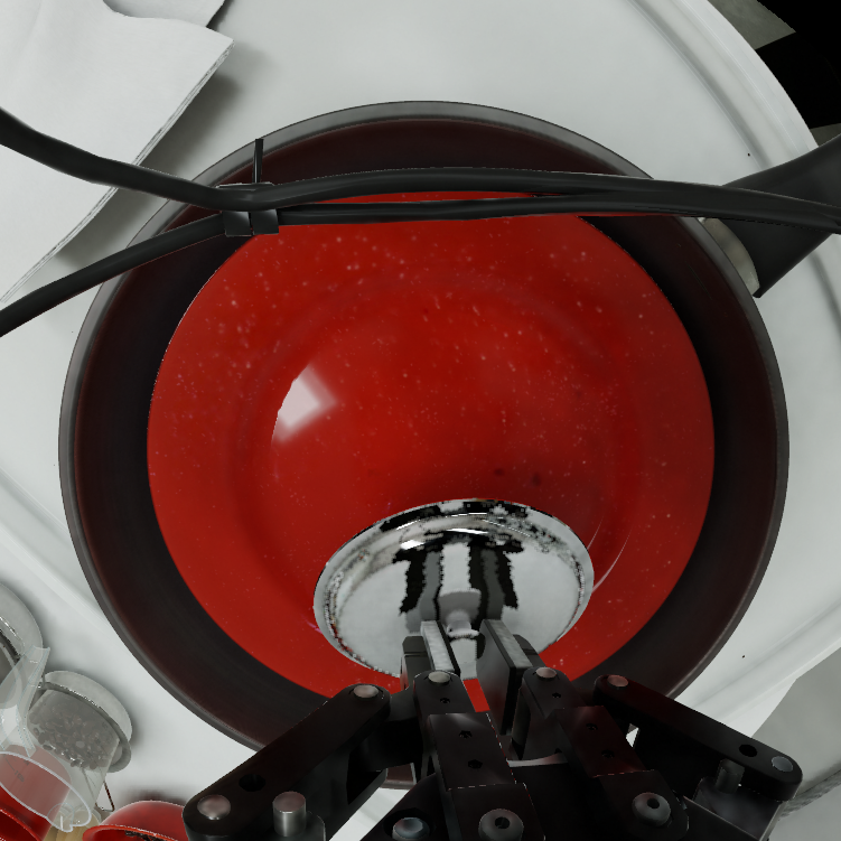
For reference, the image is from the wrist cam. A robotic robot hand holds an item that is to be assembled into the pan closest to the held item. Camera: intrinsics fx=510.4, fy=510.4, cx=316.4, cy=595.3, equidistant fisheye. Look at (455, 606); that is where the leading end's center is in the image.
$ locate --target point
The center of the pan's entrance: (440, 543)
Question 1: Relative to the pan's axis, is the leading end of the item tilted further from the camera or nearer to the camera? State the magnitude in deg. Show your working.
If it were straight, the item would be seen about 35° from end-on
It's seen about 54° from end-on
Its tail end leans 54 - 35 = 19° further from the camera, so its leading end points nearer to the camera
=> nearer, 19°
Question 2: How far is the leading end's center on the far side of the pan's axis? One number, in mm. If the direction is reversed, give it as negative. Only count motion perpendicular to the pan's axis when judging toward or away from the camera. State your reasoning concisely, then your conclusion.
Leading end at (455, 606), pan at (440, 543)
Gap along the axis ≈ 24.7 mm
Pushed straight in, it lands at (450, 569)
Its miss has a component of 26.9 px further from the camera
Scale that way ≈ 2.32 px/mm
Offset = 26.9 / 2.32 = 11.6 mm
=> 11.6
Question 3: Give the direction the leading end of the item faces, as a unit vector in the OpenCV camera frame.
[0.05, -0.78, 0.62]
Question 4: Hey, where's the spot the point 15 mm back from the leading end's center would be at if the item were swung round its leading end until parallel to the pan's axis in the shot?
(459, 633)
